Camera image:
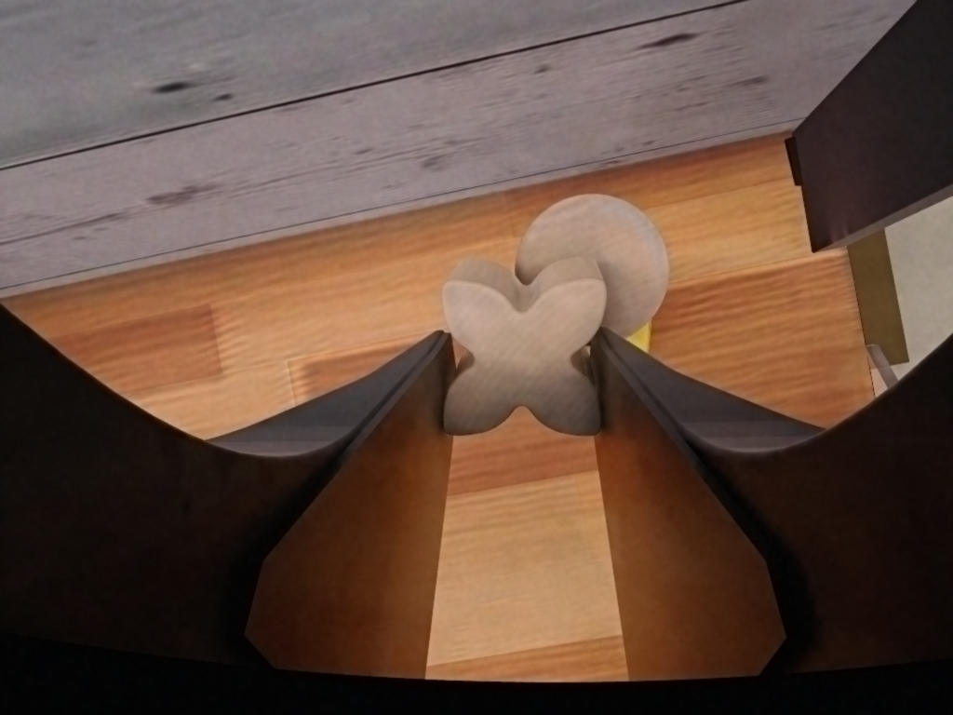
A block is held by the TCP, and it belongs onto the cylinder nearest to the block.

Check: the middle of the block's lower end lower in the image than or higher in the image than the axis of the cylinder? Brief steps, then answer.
Leading end at (526, 325), cylinder at (591, 269)
Gap along the axis ≈ 5.3 mm
Pushed straight on, it lands at (527, 326)
Its miss has a component of 56.6 px down in the image
Scale that way ≈ 5.44 px/mm
Offset = 56.6 / 5.44 = 10.4 mm
=> lower
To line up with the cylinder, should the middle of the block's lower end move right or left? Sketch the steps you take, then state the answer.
Leading end at (526, 325), cylinder at (591, 269)
Gap along the axis ≈ 5.3 mm
Pushed straight on, it lands at (527, 326)
Its miss has a component of 64.4 px left
Scale that way ≈ 5.48 px/mm
Offset = 64.4 / 5.48 = 11.8 mm
=> right
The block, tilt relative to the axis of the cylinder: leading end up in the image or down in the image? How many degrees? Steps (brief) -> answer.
Leading end at (526, 325)
20 mm back along its center line: (522, 352)
If it were straight, that would be at (520, 315)
The difference has a component of 36.7 px down in the image
At about 6.53 px/mm, that's 36.7 / 6.53 = 5.6 mm
Its top leans asin(5.6 / 20) = 16° that way, so its leading end points up in the image
=> up, 16°
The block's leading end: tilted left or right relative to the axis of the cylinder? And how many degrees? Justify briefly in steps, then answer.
Leading end at (526, 325)
20 mm back along its center line: (522, 352)
If it were straight, that would be at (520, 315)
The difference has a component of 1.6 px right
At about 6.54 px/mm, that's 1.6 / 6.54 = 0.2 mm
Its top leans asin(0.2 / 20) = 1° that way, so its leading end points left
=> left, 1°
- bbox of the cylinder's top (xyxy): [514, 192, 669, 346]
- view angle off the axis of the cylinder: 8°
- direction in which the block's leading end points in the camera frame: [0.09, -0.25, 0.96]
